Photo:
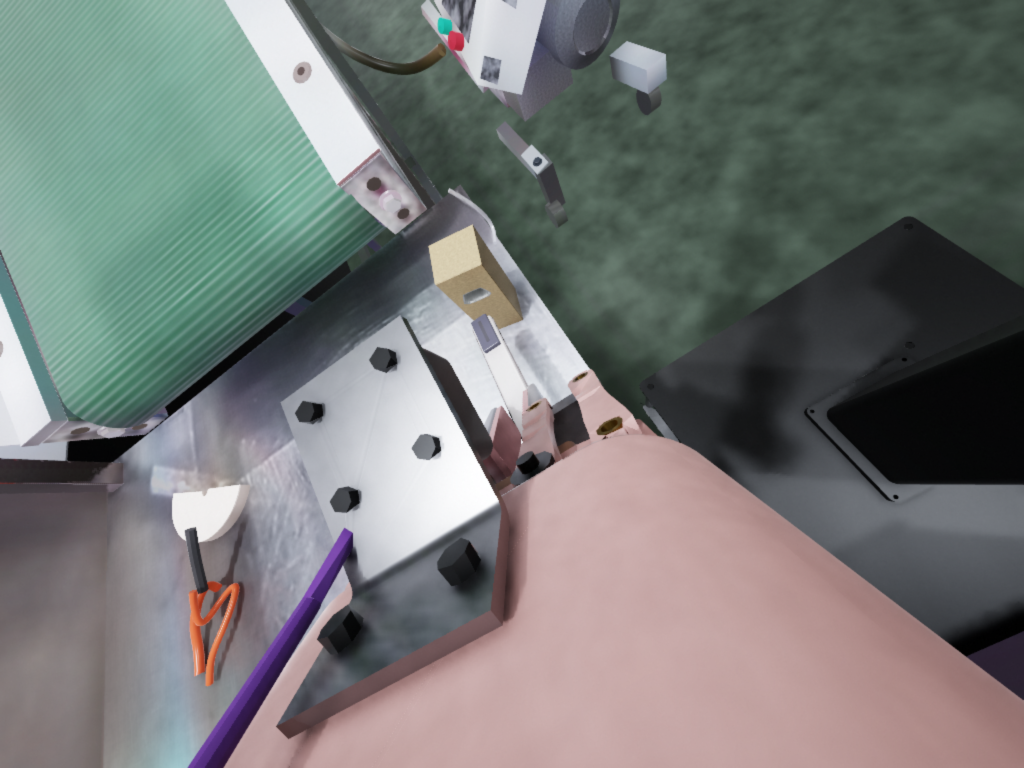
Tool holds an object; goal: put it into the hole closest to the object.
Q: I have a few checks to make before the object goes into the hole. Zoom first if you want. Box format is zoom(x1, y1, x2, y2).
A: zoom(410, 260, 590, 440)
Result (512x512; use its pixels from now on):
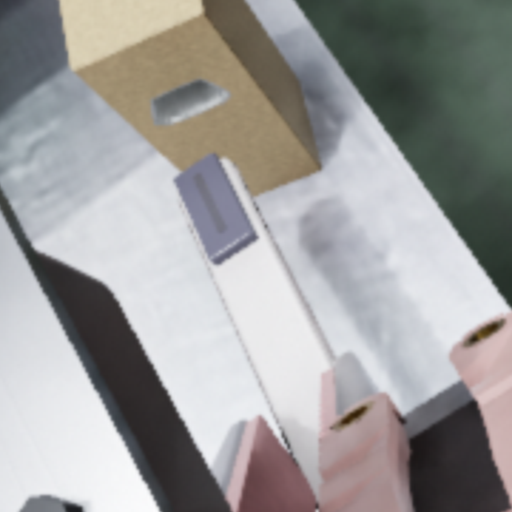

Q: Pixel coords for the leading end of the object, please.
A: (200, 174)

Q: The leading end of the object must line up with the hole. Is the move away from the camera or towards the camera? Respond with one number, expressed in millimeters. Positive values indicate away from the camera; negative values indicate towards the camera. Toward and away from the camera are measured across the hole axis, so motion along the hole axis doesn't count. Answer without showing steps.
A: 3.0

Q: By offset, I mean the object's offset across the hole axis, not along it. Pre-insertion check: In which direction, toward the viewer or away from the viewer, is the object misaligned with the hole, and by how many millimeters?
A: Toward the viewer, 3.0 mm

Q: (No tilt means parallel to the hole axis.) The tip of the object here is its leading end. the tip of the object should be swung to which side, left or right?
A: right

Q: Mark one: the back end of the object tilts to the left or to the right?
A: right

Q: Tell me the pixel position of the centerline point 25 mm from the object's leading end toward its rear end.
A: (234, 247)

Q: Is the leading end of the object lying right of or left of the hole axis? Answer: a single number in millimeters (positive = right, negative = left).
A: -0.2

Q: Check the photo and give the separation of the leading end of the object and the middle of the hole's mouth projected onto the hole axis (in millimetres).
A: 22.9

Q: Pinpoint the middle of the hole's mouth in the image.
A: (185, 102)

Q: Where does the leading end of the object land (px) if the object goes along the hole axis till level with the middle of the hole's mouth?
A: (183, 95)

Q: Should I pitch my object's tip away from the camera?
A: No.

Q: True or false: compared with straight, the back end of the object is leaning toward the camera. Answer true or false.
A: true

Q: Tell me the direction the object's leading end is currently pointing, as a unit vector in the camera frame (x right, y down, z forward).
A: [-0.36, -0.76, 0.55]

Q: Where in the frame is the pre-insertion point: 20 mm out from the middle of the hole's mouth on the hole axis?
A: (200, 170)
